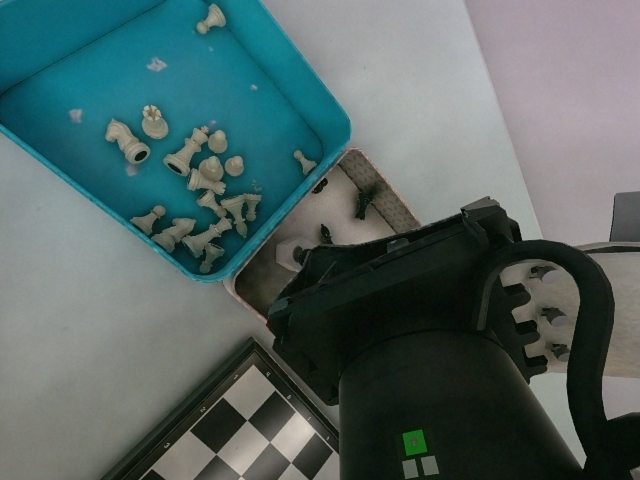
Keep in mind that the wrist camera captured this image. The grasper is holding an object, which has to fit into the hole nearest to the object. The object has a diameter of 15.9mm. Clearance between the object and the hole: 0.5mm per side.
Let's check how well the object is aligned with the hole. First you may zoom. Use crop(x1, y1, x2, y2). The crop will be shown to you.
crop(240, 210, 340, 310)
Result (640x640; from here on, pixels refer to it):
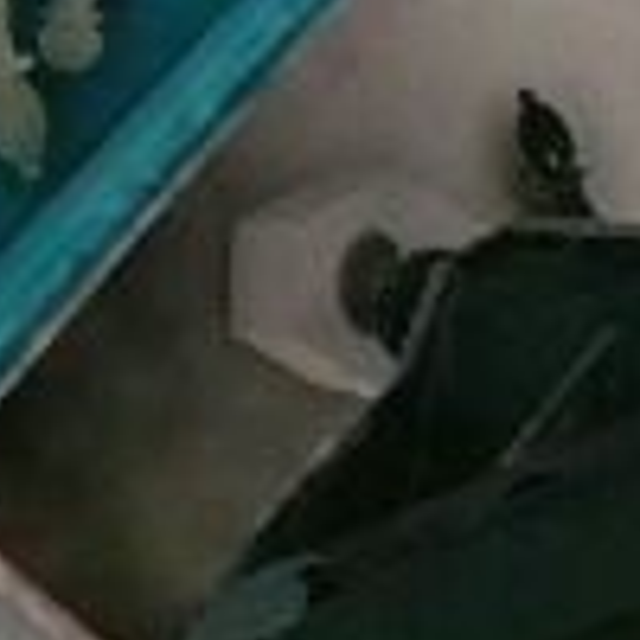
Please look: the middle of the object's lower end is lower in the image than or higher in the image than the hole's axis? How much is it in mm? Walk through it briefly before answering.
Leading end at x=428, y=310, hole at x=393, y=282
Gap along the axis ≈ 22.8 mm
Pushed straight in, it lands at x=360, y=304
Its miss has a component of 24.4 px down in the image
Scale that way ≈ 7.28 px/mm
Offset = 24.4 / 7.28 = 3.4 mm
Answer: 3.4 mm lower
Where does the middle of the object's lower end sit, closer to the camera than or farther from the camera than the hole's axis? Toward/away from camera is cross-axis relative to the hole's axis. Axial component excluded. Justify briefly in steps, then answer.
Leading end at x=428, y=310, hole at x=393, y=282
Gap along the axis ≈ 22.8 mm
Pushed straight in, it lands at x=360, y=304
Its miss has a component of 31.2 px closer to the camera
Scale that way ≈ 6.75 px/mm
Offset = 31.2 / 6.75 = 4.6 mm
Answer: Closer
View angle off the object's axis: 27°
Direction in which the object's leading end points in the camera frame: [-0.50, 0.04, 0.86]
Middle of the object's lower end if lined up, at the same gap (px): x=463, y=285
